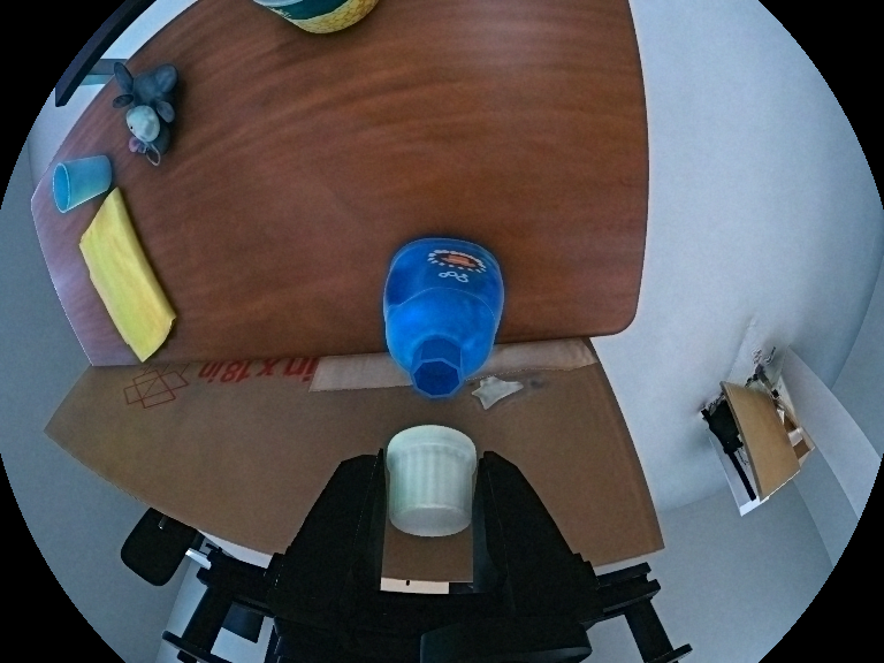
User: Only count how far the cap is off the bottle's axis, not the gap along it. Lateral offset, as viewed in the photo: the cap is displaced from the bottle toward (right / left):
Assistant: Right
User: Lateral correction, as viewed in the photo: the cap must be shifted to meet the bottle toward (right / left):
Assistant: Left
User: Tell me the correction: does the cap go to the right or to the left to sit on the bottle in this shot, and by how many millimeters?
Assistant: To the left, 1 millimeter
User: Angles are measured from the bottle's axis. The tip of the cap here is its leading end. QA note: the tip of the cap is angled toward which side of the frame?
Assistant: Left
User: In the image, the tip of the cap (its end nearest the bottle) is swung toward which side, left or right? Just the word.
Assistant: left
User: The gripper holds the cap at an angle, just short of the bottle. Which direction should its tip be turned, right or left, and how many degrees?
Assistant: Right, 4 degrees
